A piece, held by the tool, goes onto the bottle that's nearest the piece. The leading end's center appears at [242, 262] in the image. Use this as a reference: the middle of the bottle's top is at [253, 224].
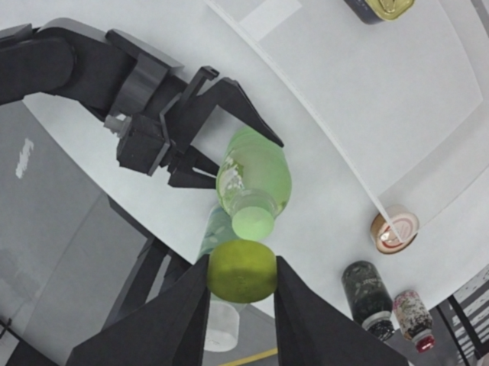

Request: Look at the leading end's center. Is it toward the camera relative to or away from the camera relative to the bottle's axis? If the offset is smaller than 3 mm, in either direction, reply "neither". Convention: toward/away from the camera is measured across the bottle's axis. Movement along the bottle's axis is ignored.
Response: Toward

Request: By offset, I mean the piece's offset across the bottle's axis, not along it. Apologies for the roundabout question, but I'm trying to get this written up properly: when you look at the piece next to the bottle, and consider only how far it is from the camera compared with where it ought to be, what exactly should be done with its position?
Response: Move it farther from the camera

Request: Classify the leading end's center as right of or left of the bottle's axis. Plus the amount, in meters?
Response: Left, 0.0046 m

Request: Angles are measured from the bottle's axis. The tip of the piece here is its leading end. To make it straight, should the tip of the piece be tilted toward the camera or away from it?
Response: The tip should be tilted 6.9° away from the camera.

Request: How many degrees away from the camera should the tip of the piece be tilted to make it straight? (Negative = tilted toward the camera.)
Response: 6.9°

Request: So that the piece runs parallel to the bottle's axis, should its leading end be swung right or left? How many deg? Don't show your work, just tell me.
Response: Right, 0.6°

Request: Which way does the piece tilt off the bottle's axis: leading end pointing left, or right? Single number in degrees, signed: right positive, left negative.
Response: -0.6

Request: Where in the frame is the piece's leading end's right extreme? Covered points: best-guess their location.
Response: [276, 263]

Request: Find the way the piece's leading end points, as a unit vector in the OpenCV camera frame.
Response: [0.03, -0.53, 0.85]

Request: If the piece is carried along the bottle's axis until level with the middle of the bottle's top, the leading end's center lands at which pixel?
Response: [245, 213]
